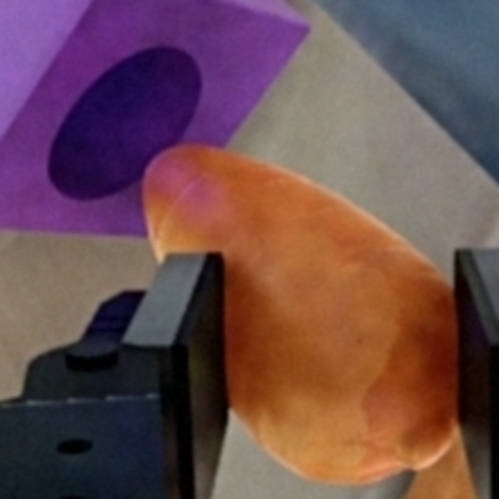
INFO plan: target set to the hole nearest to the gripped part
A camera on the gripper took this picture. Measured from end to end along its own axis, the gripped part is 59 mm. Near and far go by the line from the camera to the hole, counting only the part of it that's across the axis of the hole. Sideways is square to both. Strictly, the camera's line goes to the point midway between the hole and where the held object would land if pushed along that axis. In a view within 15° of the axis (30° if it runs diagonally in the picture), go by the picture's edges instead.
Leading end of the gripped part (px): [165, 160]
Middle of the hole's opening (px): [128, 125]
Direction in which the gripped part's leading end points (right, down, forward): [-0.53, -0.59, 0.61]
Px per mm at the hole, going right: 7.2
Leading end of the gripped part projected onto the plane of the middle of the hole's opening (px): [158, 152]
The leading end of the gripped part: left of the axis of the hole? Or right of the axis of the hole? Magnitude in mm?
0 mm
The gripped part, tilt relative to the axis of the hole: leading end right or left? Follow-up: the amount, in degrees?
0 degrees
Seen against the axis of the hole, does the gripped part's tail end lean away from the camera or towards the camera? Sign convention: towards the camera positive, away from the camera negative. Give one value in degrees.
+8
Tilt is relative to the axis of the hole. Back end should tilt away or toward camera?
away
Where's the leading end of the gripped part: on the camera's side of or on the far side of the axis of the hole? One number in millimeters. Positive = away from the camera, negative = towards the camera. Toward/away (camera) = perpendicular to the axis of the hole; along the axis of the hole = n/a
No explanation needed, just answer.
+11
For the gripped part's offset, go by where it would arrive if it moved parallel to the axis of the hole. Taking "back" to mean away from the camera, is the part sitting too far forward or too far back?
too far back
